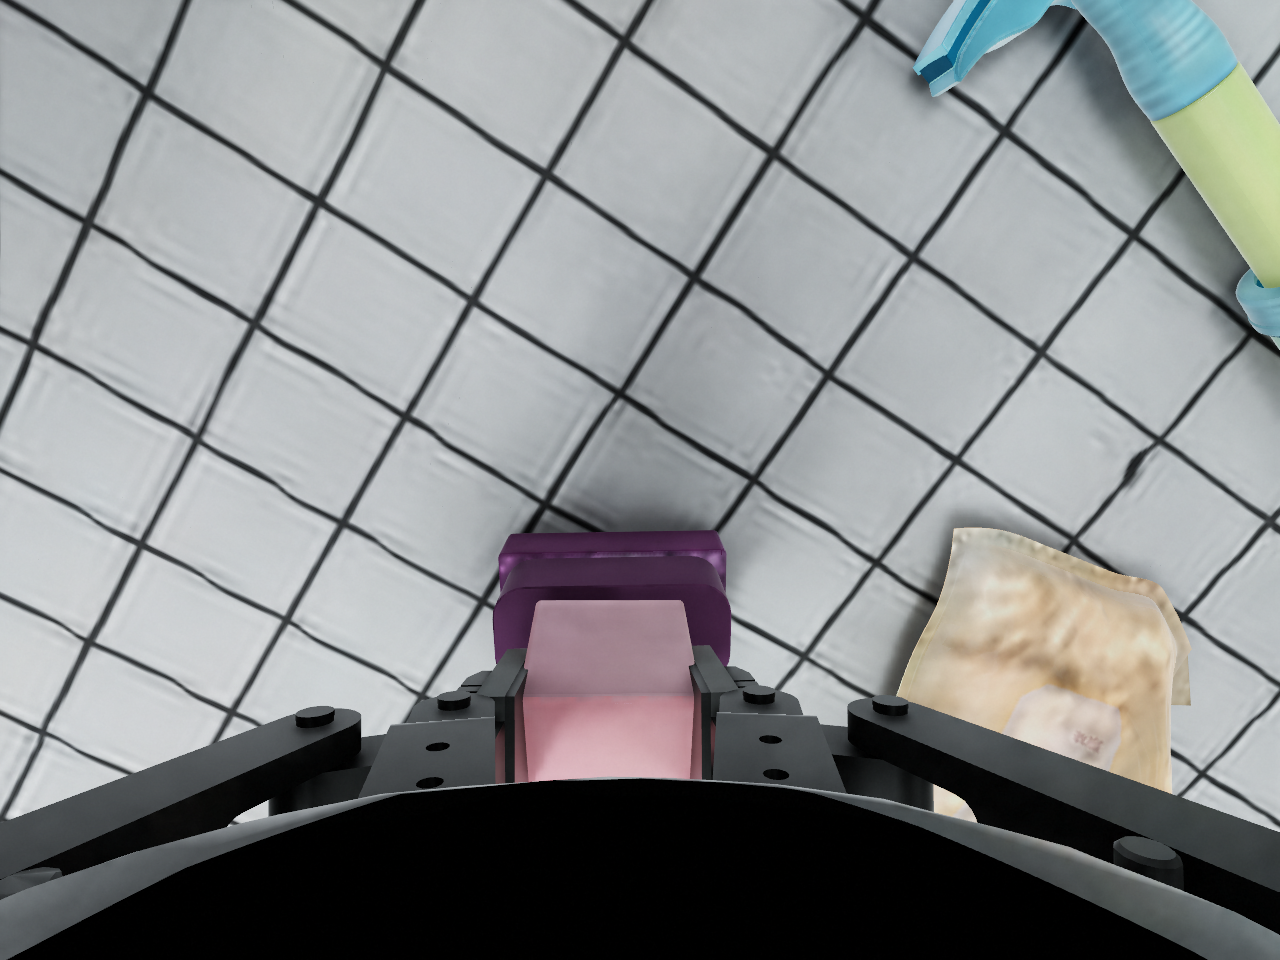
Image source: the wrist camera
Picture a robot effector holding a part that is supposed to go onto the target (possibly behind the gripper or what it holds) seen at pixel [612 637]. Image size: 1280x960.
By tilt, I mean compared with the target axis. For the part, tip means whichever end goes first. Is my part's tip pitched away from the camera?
No.

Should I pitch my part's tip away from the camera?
Yes.

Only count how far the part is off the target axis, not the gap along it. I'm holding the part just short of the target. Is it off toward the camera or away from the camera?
It's off toward the camera.

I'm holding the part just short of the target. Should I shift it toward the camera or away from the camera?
I should shift it away from the camera.
